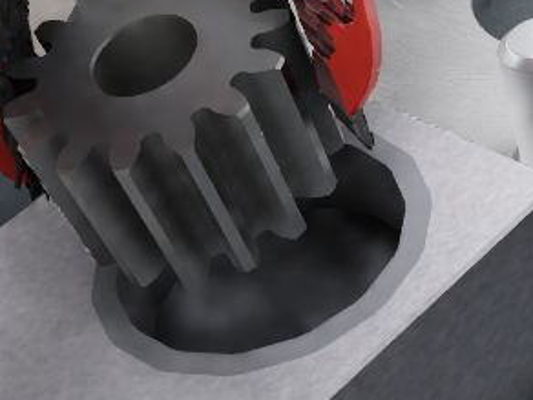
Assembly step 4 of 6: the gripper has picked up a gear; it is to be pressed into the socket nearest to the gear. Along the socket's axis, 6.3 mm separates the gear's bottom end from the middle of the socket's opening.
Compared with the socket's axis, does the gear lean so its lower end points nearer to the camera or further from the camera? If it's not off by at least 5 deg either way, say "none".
further
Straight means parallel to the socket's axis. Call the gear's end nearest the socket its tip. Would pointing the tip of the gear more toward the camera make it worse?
No
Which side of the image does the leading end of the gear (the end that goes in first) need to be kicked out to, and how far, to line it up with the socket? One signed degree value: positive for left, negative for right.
3°
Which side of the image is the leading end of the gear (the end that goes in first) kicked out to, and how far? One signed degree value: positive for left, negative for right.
-3°
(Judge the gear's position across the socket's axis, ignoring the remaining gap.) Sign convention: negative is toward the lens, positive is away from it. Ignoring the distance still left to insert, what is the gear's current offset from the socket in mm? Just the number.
10.5
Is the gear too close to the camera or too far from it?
Too far
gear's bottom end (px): [208, 175]
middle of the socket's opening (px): [257, 238]
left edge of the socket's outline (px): [117, 299]
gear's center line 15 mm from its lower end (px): [171, 107]
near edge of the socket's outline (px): [301, 335]
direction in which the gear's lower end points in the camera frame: [0.31, 0.62, 0.73]
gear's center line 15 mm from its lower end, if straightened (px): [173, 97]
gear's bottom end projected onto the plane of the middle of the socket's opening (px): [221, 205]
